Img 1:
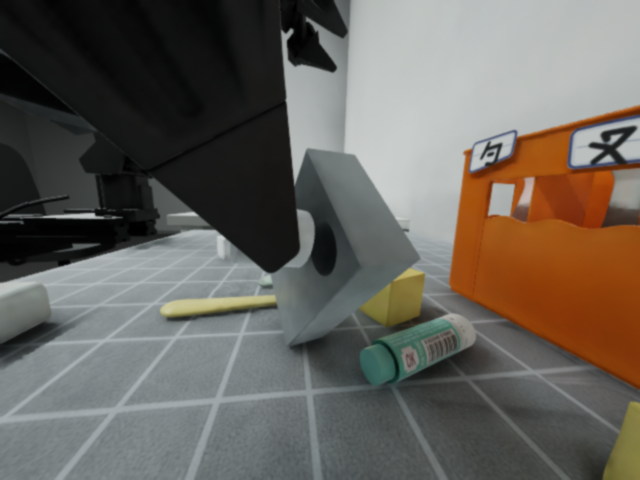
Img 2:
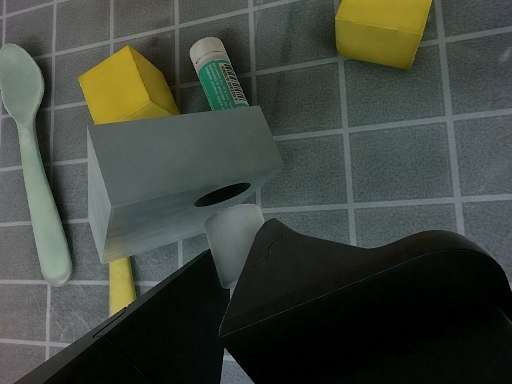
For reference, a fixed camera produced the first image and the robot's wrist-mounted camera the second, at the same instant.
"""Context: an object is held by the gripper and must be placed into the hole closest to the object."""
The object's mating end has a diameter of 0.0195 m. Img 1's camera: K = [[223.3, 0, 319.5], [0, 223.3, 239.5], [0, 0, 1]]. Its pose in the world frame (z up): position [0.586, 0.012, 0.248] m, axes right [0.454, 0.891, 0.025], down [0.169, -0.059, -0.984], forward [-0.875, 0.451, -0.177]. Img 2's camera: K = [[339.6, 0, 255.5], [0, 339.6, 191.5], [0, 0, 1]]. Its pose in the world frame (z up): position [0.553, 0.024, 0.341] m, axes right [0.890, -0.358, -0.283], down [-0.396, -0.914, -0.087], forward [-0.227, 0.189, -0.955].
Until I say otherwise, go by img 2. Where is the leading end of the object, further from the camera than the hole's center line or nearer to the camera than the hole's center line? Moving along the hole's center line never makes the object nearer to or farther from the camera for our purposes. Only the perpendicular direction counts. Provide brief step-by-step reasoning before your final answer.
Img 2: leading end at (231, 216), hole at (222, 195)
Img 1: leading end at (301, 239), hole at (321, 248)
Let g be the gap along the axis, d the offset away from img 2's camera, and s the offset to the right in img 2
s ≈ 0.3 mm
In img 2 it looks 7.8 mm out along the axis: 0.98 g + 0.21 d = 7.8
In img 1 it looks -3.6 mm across the axis (down is positive): 0.84 d + 0.54 s = -3.6
Solving: g = 8.9 mm, d = -4.5 mm
Answer: nearer
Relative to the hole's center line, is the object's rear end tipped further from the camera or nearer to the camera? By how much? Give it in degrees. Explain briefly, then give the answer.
If it were straight, the object would be seen about 82° from end-on
It's seen about 71° from end-on
Its rear end leans 82 - 71 = 11° nearer to the camera, so its leading end points further from the camera
Answer: 11° nearer
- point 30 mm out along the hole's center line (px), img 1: (235, 255)
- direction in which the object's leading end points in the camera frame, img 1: [0.87, 0.13, 0.48]
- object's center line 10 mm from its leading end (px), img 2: (240, 245)
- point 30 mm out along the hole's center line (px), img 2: (253, 278)
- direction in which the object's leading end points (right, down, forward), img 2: [-0.31, -0.88, 0.37]
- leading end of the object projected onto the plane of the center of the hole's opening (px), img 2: (222, 192)
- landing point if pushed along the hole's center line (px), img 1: (324, 237)
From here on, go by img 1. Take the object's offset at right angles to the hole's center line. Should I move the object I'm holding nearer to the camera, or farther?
I should move it farther.
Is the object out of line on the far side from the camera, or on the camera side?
On the camera side, 2.6 mm.
